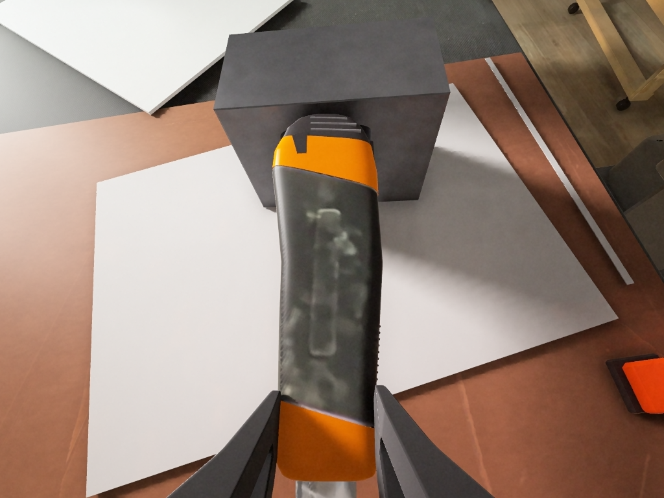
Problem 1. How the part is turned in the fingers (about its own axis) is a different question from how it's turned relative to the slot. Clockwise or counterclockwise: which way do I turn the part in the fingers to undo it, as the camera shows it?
clockwise
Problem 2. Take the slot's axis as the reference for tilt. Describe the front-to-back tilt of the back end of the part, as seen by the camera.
Leaning away from the camera
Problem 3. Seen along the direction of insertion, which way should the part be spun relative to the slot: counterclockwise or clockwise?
It should be spun counterclockwise.
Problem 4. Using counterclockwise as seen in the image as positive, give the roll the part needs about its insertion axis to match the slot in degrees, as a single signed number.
4
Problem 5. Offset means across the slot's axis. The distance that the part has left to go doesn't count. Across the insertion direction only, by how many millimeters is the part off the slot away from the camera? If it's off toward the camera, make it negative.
-13 mm
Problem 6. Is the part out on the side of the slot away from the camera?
No
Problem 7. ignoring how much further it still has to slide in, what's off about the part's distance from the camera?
it's too close
